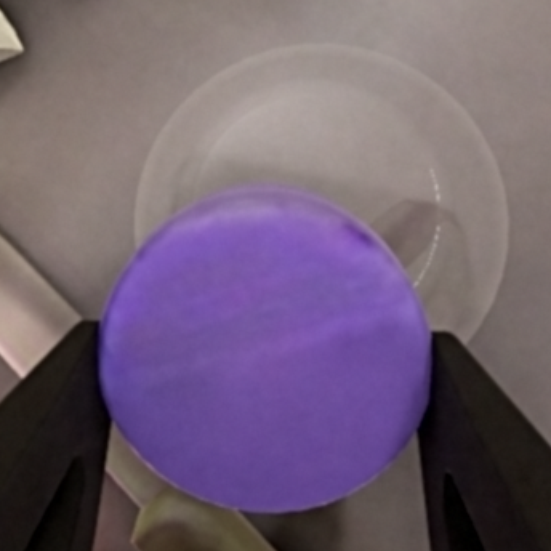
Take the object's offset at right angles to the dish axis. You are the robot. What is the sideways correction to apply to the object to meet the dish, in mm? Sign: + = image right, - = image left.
+8.2 mm

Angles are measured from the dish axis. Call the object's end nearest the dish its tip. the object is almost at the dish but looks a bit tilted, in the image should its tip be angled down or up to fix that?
its tip should be angled down.

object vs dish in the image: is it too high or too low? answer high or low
low
